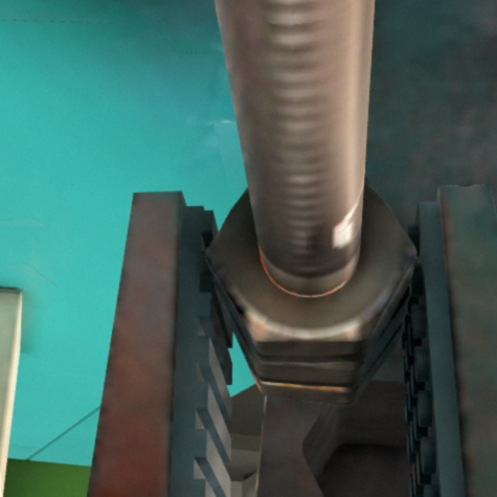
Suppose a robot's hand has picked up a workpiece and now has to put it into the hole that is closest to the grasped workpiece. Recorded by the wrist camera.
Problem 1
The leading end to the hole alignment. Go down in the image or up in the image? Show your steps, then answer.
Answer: Leading end at (314, 328), hole at (383, 452)
Gap along the axis ≈ 23.5 mm
Pushed straight in, it lands at (316, 385)
Its miss has a component of 68.1 px up in the image
Scale that way ≈ 7.77 px/mm
Offset = 68.1 / 7.77 = 8.8 mm
Final answer: down
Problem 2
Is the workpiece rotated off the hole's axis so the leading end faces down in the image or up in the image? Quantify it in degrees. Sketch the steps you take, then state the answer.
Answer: Leading end at (314, 328)
50 mm back along its center line: (300, 93)
If it were straight, that would be at (305, 86)
The difference has a component of 7.0 px down in the image
At about 13.11 px/mm, that's 7.0 / 13.11 = 0.5 mm
Its back end leans asin(0.5 / 50) = 1° that way, so its leading end points up in the image
Final answer: up, 1°
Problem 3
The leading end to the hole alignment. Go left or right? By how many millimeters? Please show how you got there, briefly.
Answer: Leading end at (314, 328), hole at (383, 452)
Gap along the axis ≈ 23.5 mm
Pushed straight in, it lands at (316, 385)
Its miss has a component of 63.5 px left
Scale that way ≈ 7.83 px/mm
Offset = 63.5 / 7.83 = 8.1 mm
Final answer: right, 8.1 mm
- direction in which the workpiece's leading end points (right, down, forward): [0.09, 0.42, 0.90]
